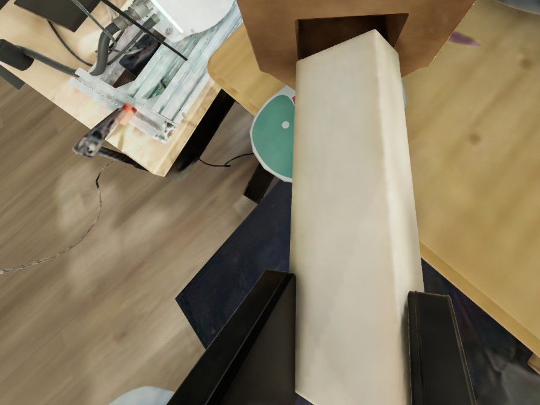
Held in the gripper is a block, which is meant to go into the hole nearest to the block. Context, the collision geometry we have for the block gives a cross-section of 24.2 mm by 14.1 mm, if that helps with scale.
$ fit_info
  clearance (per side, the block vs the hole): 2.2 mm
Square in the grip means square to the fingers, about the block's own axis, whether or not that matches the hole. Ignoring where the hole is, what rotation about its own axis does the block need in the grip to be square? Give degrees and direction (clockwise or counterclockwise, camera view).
18° clockwise

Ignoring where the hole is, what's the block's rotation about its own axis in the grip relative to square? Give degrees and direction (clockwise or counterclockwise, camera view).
18° counterclockwise

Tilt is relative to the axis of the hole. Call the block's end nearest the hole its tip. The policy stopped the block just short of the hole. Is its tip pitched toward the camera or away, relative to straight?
Its tip is pitched toward the camera.

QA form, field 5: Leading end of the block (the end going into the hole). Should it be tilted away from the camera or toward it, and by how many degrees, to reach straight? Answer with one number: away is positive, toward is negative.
3°

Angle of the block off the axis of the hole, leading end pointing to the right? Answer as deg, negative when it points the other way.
1

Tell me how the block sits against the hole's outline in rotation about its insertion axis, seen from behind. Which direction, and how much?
Counterclockwise, 36 degrees

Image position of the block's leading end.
[344, 57]

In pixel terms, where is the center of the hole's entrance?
[346, 39]

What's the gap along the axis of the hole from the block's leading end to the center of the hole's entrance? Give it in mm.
6 mm

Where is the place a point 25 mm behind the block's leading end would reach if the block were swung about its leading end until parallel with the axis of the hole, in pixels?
[349, 143]

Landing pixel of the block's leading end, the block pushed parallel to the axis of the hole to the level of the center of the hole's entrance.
[343, 40]
